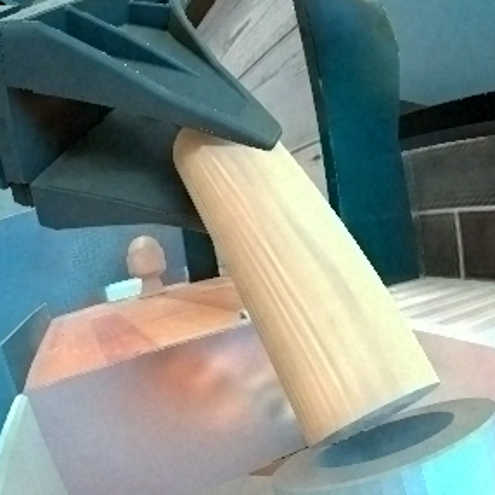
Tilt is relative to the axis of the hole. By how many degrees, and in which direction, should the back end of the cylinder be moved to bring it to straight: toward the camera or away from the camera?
14°, toward the camera
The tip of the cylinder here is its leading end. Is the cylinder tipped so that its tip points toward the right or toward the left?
Its tip points toward the right.
